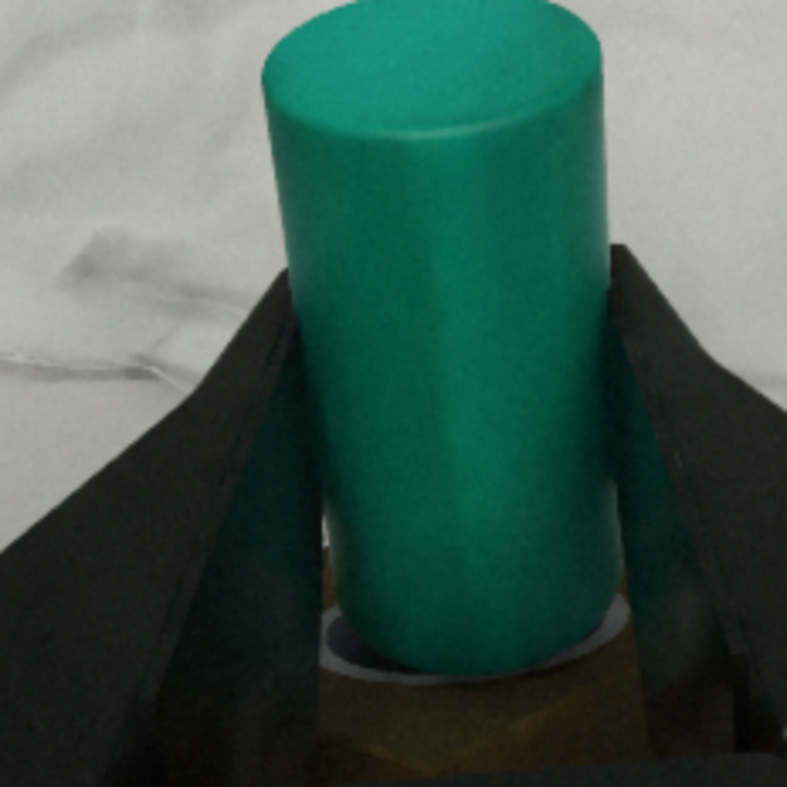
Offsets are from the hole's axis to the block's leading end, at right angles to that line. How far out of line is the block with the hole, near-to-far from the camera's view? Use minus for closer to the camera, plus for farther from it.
-7.9 mm
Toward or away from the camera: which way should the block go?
Away from the camera
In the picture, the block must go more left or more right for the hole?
More left
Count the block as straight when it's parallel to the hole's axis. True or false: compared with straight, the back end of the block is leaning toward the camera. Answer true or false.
true
